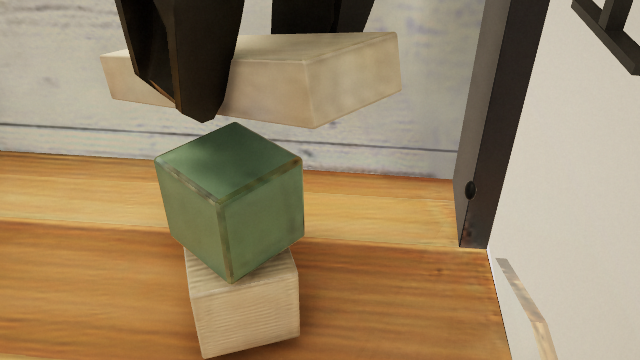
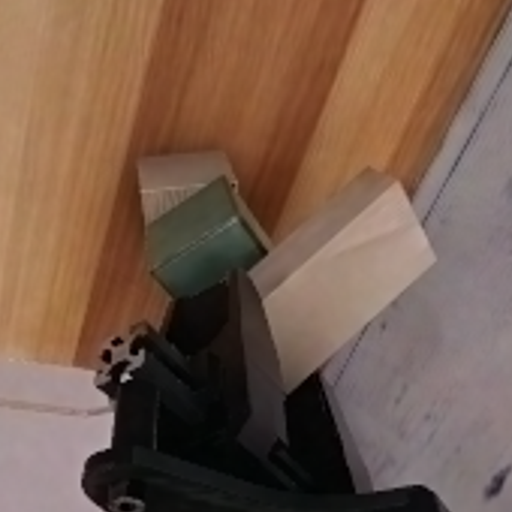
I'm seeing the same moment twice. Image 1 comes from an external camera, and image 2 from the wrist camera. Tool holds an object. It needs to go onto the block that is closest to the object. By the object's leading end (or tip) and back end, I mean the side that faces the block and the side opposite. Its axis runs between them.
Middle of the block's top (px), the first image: x=227, y=156
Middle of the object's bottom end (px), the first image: x=235, y=96
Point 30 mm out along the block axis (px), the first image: x=215, y=50
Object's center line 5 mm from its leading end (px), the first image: x=232, y=78
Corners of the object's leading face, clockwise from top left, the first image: x=111, y=99, x=190, y=76, x=403, y=91, x=315, y=130
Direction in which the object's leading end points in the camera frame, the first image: [0.14, 0.92, 0.38]
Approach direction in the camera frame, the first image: [0.00, 0.81, 0.59]
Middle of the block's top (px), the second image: x=222, y=280
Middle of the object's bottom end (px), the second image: x=266, y=314
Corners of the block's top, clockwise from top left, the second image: x=146, y=272, x=239, y=211, x=293, y=286, x=207, y=340
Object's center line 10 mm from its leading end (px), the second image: x=283, y=331
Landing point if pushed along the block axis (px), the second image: x=257, y=290
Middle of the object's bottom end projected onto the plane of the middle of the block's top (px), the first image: x=239, y=135
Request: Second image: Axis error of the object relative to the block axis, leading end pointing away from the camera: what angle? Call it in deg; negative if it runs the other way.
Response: 0.6
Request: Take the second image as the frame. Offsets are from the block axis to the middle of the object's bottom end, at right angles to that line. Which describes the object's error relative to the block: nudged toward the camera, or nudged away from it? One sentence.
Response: It's nudged away from the camera.
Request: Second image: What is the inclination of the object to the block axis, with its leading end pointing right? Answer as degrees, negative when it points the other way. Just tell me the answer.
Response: -15.6
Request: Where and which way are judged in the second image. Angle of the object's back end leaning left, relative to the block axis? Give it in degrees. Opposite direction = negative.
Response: -15.6
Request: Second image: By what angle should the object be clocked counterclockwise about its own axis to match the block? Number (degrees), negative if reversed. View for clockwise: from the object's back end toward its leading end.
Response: -1.1
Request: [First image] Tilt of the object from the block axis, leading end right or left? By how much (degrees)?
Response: 5.4° right
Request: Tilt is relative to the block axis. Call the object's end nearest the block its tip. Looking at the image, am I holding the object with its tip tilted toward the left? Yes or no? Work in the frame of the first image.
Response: No
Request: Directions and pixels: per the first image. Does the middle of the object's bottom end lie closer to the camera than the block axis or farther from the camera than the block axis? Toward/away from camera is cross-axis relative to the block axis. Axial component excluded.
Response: Farther
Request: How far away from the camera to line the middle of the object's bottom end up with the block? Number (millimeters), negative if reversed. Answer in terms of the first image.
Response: -10.3
